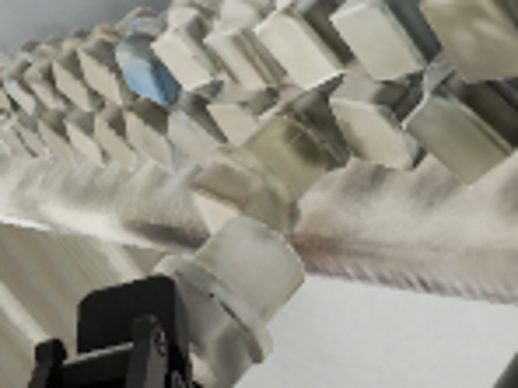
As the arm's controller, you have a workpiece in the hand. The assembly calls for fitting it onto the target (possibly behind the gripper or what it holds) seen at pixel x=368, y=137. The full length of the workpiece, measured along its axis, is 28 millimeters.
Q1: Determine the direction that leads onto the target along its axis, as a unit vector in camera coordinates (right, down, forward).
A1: [0.68, -0.61, 0.40]

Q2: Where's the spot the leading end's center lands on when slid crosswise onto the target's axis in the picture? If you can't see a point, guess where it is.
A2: (262, 252)

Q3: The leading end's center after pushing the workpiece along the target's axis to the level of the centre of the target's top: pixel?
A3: (375, 131)

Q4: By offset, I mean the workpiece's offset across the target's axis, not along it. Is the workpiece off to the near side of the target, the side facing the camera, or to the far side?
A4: near

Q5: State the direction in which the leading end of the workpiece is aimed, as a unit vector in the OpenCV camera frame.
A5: [0.66, -0.63, 0.41]

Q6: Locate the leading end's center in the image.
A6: (268, 248)

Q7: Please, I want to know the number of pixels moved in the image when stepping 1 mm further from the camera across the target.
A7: 2.4

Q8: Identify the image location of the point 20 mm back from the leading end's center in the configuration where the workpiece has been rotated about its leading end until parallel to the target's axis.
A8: (200, 319)

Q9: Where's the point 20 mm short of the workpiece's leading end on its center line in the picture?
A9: (203, 321)

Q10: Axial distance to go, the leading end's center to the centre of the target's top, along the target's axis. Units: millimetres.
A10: 36.7 mm
